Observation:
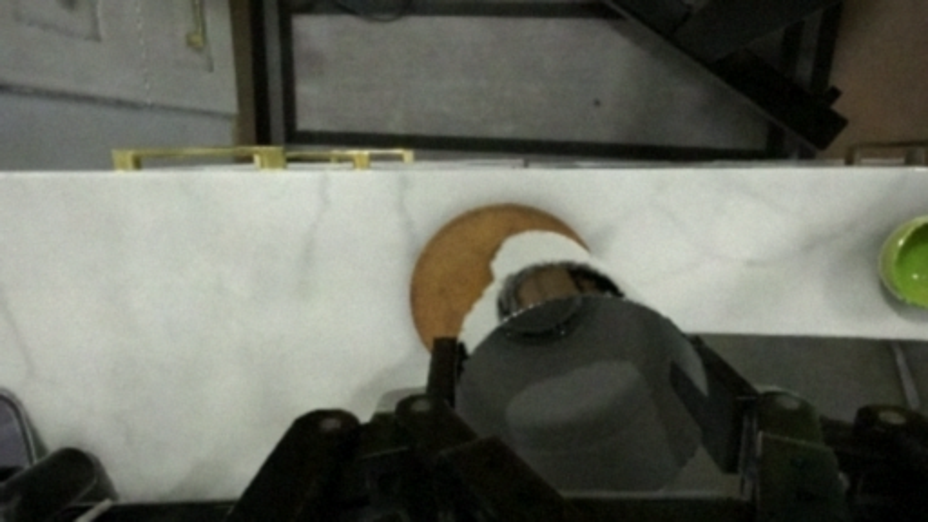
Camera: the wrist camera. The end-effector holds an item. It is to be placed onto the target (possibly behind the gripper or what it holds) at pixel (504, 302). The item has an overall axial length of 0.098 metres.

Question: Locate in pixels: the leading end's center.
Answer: [532, 288]

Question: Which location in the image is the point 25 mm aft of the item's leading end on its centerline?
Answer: [540, 309]

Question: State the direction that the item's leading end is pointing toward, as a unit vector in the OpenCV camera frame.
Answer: [0.00, -0.29, 0.96]

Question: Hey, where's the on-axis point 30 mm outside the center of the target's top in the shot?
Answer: [501, 319]

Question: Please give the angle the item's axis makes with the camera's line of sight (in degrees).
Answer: 21

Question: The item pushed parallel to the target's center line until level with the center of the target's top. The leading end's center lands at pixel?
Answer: [532, 271]

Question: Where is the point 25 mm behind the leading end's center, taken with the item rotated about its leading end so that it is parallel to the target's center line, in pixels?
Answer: [533, 303]

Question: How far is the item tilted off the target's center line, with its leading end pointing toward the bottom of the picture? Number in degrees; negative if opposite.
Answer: -6

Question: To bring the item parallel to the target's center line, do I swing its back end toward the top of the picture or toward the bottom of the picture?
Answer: up

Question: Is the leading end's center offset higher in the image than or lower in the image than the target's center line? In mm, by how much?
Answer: 16.3 mm higher

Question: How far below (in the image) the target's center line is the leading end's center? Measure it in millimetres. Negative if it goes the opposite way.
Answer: -16.3

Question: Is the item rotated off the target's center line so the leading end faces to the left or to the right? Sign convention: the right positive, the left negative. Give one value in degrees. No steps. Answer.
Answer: -7

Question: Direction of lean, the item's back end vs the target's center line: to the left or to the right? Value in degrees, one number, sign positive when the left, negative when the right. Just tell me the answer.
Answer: -7
